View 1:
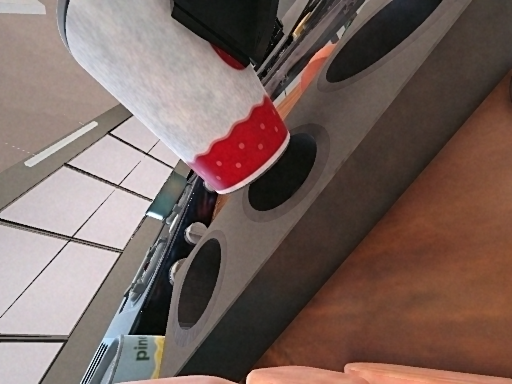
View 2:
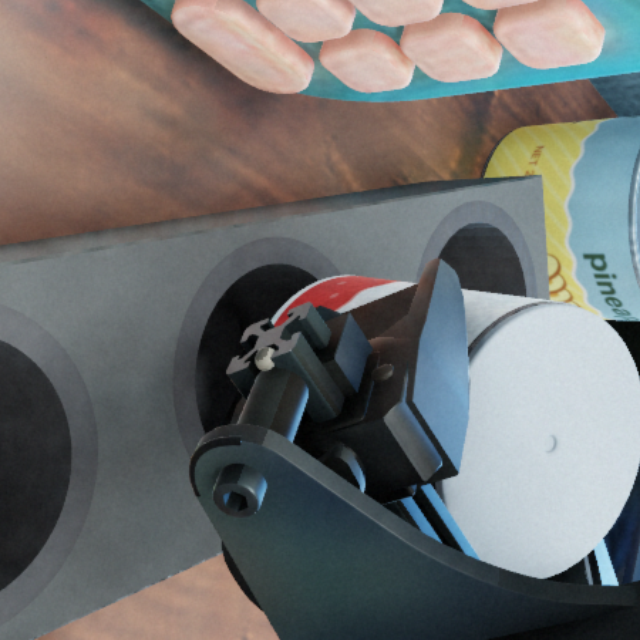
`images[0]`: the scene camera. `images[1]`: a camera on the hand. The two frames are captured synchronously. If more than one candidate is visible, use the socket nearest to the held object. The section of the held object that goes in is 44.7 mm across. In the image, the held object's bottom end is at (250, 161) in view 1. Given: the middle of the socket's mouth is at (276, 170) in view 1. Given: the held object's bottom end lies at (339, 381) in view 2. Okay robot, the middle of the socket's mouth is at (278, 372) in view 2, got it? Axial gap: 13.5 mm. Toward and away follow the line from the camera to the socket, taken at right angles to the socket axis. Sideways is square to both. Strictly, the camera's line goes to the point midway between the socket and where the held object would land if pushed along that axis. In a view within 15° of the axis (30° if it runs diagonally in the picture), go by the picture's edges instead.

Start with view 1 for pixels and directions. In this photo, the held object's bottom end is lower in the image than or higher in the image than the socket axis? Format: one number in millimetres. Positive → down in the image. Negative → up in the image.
4.2
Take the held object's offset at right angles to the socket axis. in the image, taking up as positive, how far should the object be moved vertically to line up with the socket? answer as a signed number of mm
+4.2 mm
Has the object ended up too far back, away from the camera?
Yes
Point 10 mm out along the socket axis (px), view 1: (262, 159)
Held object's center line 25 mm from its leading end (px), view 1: (214, 116)
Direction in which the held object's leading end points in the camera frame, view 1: [0.59, 0.67, 0.46]
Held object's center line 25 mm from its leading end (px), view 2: (414, 403)
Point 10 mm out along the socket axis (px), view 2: (312, 375)
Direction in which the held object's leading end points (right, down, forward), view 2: [-0.53, -0.10, 0.85]
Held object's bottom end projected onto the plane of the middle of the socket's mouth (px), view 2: (292, 376)
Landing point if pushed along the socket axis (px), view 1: (270, 176)
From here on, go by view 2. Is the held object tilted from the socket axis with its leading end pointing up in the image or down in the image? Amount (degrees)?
6 degrees up
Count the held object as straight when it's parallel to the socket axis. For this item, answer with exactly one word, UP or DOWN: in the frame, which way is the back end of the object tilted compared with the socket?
DOWN
